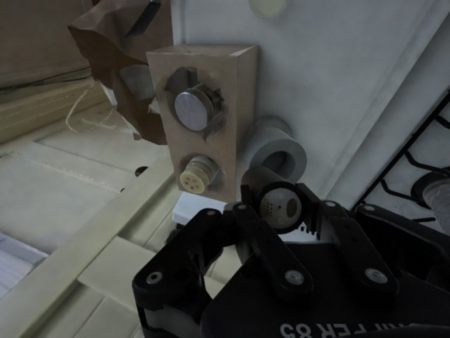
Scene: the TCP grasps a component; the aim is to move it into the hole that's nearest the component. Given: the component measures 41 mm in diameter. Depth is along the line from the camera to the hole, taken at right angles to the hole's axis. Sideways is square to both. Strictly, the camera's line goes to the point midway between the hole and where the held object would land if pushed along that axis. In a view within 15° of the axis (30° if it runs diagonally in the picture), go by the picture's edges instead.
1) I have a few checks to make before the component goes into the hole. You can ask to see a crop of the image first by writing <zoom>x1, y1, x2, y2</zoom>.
<zoom>180, 140, 340, 300</zoom>
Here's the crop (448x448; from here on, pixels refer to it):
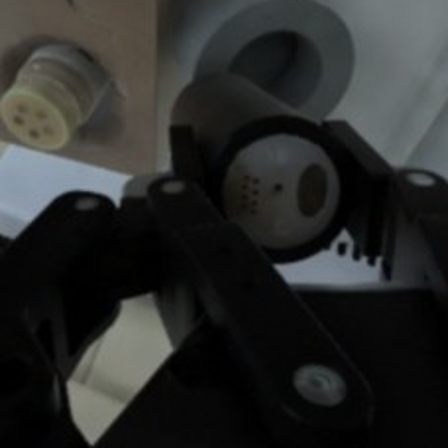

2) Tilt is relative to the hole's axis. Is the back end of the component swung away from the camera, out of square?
No

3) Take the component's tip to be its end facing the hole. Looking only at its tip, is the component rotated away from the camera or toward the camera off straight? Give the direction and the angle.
Away from the camera, 21°

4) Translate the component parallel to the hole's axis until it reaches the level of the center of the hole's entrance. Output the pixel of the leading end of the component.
(212, 106)

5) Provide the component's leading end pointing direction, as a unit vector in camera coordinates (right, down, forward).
[0.02, -0.12, 0.99]

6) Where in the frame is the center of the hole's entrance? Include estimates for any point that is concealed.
(274, 76)

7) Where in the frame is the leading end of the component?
(219, 121)

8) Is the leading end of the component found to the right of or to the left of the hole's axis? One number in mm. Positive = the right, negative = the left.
-29

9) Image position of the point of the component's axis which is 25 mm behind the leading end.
(230, 135)

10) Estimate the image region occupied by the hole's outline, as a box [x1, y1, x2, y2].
[226, 30, 322, 119]
